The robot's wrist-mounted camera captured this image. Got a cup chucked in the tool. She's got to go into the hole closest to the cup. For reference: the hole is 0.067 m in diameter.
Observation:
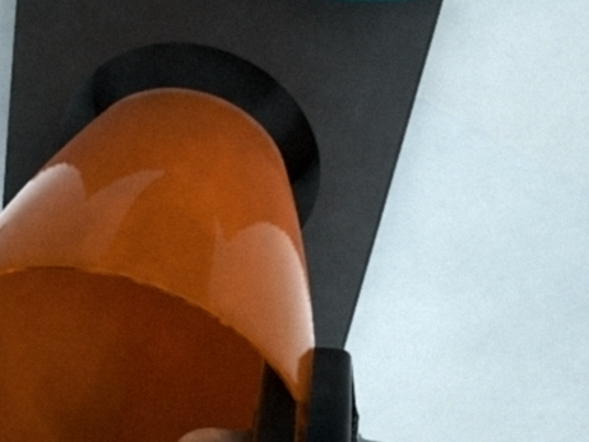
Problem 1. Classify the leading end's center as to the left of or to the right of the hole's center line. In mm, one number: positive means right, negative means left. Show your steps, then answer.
Leading end at (183, 173), hole at (184, 165)
Gap along the axis ≈ 4.1 mm
Pushed straight in, it lands at (186, 165)
Its miss has a component of 1.7 px right
Scale that way ≈ 3.97 px/mm
Offset = 1.7 / 3.97 = 0.4 mm
Final answer: 0.4
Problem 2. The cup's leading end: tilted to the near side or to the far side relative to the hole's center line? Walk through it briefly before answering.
If it were straight, the cup would be seen about 31° from end-on
It's seen about 38° from end-on
Its rear end leans 38 - 31 = 7° to the far side, so its leading end points to the near side
Final answer: near side
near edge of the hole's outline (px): (227, 51)
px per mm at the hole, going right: 4.0
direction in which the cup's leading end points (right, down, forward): [0.27, -0.52, 0.81]
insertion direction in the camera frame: [0.27, -0.42, 0.87]
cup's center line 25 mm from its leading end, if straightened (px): (163, 227)
